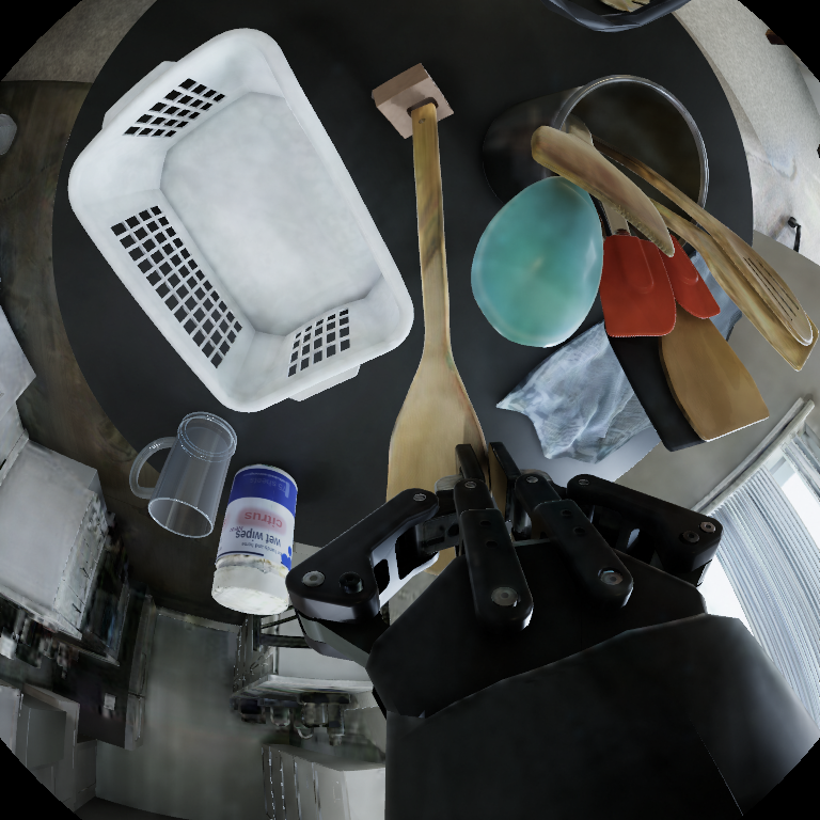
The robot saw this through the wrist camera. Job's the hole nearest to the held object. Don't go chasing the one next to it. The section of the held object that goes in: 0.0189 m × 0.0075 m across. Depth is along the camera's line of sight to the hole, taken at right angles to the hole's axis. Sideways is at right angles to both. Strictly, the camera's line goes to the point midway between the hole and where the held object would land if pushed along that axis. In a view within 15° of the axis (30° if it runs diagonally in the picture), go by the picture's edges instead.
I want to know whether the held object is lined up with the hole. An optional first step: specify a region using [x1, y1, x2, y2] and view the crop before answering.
[370, 80, 480, 190]
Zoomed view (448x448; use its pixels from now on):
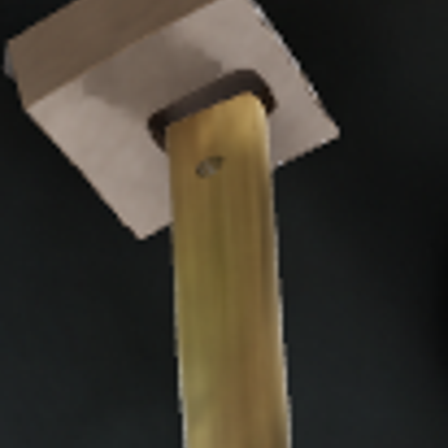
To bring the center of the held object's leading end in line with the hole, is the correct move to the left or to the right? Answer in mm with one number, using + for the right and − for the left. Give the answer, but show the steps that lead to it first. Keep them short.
Leading end at (215, 115), hole at (211, 114)
Gap along the axis ≈ 1.8 mm
Pushed straight in, it lands at (213, 112)
Its miss has a component of 2.7 px to the right
Scale that way ≈ 5.36 px/mm
Offset = 2.7 / 5.36 = 0.5 mm
Answer: -0.5
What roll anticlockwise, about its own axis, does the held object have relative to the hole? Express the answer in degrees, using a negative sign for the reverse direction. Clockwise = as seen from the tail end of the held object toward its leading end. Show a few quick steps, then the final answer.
Across its leading end, its midline runs from (172, 134) to (259, 97)
Matched to the hole, that would run from (171, 133) to (260, 98)
So it's rolled about 1° anticlockwise
Answer: 1
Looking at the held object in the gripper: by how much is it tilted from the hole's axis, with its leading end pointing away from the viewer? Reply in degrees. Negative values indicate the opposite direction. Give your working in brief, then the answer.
Leading end at (215, 115)
50 mm back along its center line: (225, 284)
If it were straight, that would be at (270, 240)
The difference has a component of 31.3 px away from the viewer
At about 4.78 px/mm, that's 31.3 / 4.78 = 6.5 mm
Its tail end leans asin(6.5 / 50) = 7° that way, so its leading end points toward the viewer
Answer: -7
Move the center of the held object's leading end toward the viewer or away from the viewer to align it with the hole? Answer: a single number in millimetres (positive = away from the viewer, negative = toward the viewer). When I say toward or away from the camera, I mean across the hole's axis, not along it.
0.4
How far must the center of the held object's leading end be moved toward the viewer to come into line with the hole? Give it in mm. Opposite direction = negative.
-0.4
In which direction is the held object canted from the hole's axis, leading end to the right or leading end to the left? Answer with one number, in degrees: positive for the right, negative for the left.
11
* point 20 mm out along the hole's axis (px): (232, 159)
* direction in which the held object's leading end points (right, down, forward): [-0.01, -1.00, 0.09]
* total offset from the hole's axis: 0.7 mm
